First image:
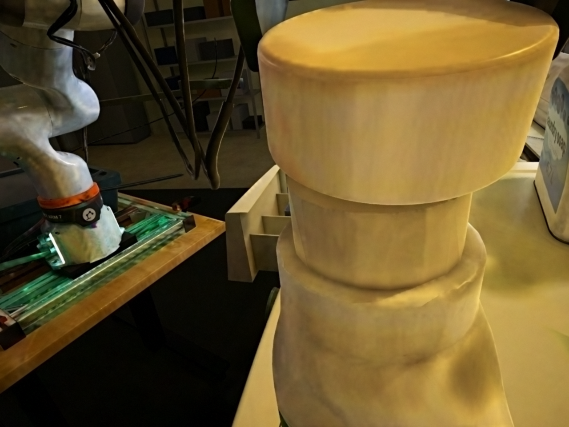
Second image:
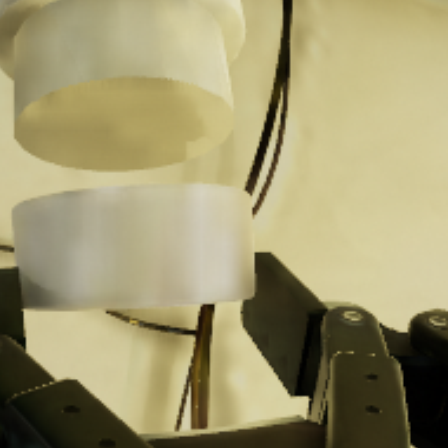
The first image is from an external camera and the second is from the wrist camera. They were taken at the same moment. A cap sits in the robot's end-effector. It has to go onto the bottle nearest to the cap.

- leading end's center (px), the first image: (384, 134)

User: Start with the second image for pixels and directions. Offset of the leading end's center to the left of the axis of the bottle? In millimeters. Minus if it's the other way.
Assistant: 0

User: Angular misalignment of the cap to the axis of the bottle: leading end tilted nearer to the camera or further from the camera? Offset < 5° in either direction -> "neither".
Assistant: nearer

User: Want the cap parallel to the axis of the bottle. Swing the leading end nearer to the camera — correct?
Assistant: no
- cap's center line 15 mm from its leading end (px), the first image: (389, 77)
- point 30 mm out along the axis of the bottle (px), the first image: (376, 66)
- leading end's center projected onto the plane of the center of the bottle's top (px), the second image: (127, 148)
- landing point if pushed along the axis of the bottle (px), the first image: (383, 184)
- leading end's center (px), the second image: (131, 200)

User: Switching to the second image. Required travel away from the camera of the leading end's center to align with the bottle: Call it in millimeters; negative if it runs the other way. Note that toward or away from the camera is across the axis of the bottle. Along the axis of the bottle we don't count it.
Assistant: -11
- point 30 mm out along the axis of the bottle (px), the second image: (132, 248)
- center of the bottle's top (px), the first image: (375, 170)
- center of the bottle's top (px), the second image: (125, 131)
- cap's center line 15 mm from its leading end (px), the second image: (134, 259)
